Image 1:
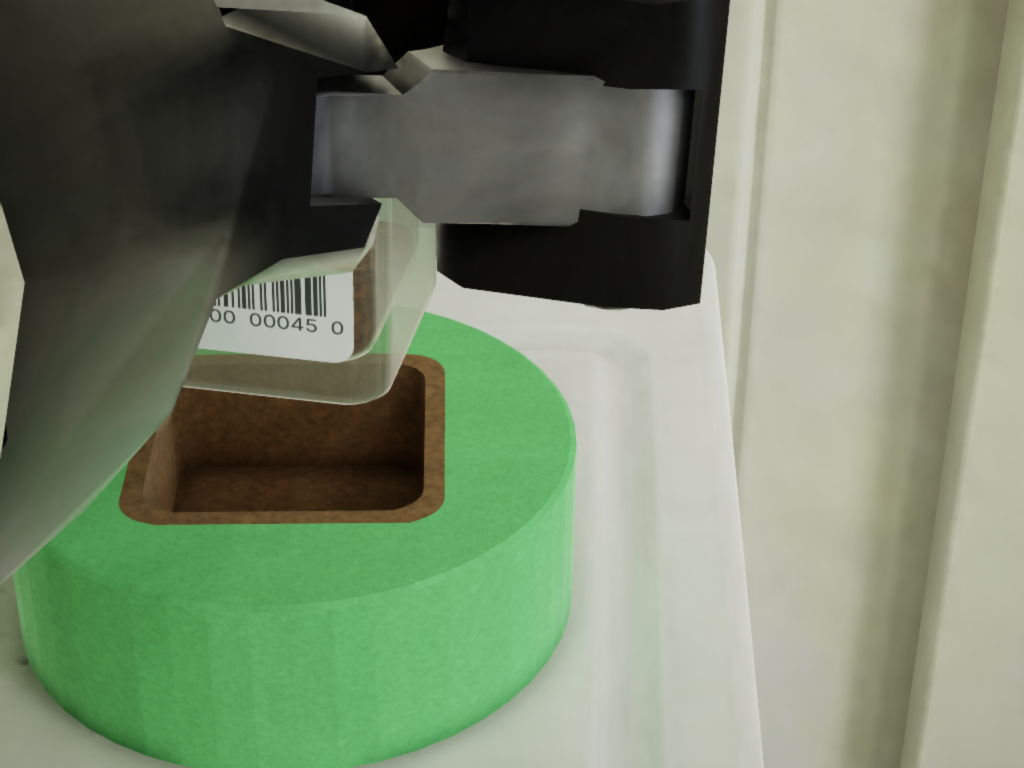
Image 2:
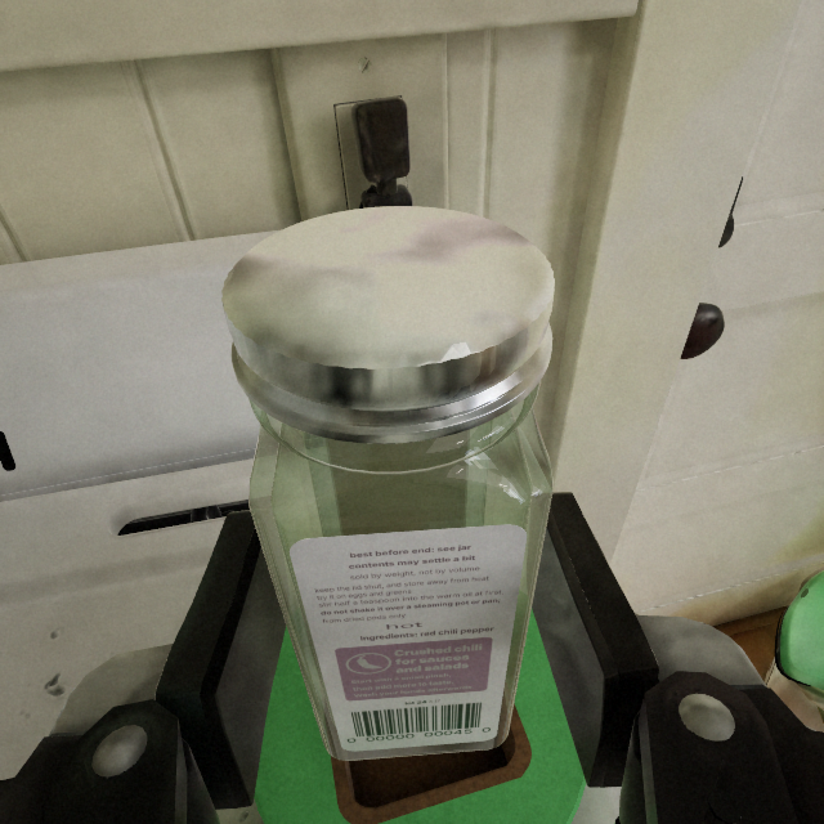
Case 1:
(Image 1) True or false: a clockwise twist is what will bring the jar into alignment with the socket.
False
